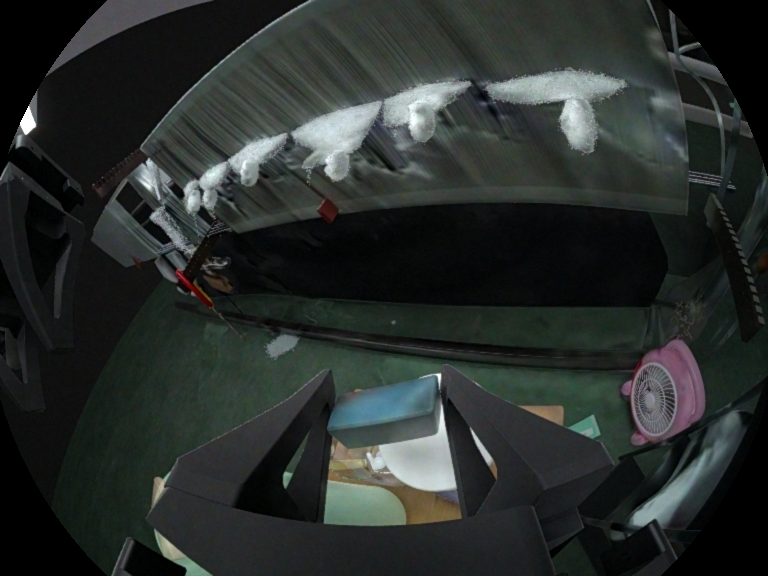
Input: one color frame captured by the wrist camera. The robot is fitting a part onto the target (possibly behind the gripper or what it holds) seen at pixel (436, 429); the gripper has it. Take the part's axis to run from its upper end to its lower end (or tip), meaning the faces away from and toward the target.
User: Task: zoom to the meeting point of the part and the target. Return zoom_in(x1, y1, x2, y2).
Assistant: zoom_in(290, 326, 540, 576)
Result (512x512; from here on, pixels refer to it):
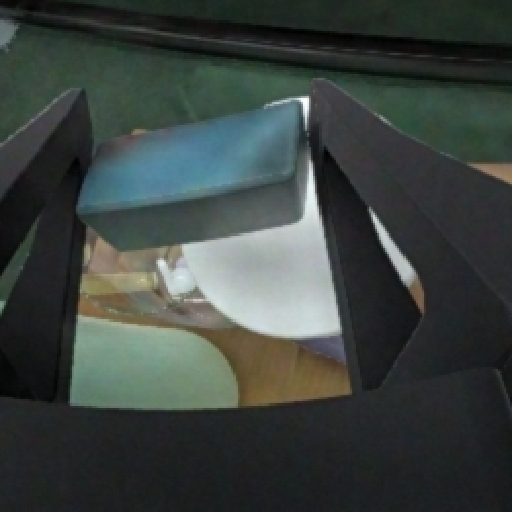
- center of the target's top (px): [300, 212]
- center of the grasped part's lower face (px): [214, 206]
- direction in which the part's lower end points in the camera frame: [0.23, 0.75, 0.62]
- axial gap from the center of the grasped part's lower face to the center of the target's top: 33.3 mm
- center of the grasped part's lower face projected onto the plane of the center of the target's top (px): [251, 232]
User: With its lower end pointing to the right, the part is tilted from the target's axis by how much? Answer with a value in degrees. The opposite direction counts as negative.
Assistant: -6
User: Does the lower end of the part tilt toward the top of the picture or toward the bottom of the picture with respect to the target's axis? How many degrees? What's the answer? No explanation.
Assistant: 7 deg down
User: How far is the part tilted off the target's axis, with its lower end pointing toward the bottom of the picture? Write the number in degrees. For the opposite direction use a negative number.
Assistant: 7
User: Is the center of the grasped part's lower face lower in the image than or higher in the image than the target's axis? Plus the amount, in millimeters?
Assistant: 4.1 mm lower
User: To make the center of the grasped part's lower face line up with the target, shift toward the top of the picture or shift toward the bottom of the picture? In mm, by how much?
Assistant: 4.1 mm up
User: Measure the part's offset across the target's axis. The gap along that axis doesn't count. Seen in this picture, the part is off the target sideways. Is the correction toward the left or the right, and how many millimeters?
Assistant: Toward the right, 13.7 mm
